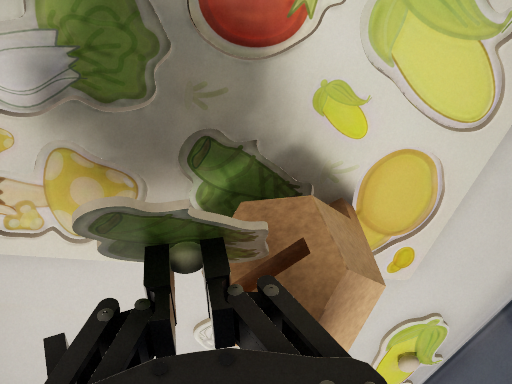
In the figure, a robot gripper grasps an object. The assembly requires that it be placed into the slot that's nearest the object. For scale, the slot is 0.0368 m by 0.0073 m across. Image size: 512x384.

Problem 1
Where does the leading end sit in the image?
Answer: [259, 255]

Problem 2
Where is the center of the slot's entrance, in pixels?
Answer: [267, 270]

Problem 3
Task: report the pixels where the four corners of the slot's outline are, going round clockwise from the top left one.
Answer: [228, 285], [303, 236], [310, 253], [234, 302]

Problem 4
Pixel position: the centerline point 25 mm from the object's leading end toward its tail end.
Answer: [218, 244]

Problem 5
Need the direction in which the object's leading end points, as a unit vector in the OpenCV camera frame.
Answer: [0.56, 0.23, 0.79]

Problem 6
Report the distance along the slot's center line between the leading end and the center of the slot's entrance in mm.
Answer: 5 mm

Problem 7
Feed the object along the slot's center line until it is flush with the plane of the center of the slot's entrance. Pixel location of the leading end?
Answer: [267, 258]

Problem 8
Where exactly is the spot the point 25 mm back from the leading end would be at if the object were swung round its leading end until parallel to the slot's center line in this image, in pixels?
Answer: [219, 240]

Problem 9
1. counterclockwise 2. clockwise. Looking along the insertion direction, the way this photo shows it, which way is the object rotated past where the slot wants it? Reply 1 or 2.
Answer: 2

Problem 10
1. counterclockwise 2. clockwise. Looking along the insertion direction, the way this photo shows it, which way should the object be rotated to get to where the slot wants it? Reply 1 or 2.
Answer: 1

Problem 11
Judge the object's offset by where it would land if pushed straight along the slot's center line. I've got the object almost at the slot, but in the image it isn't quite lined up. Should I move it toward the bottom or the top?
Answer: bottom

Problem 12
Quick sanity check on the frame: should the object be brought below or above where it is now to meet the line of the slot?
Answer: Below

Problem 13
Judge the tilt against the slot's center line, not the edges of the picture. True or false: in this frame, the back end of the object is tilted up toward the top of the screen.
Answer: False

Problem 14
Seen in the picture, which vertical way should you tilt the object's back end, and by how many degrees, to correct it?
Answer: Up, 3.8°

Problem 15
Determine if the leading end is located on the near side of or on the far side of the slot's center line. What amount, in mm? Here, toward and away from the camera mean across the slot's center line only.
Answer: far side, 2 mm
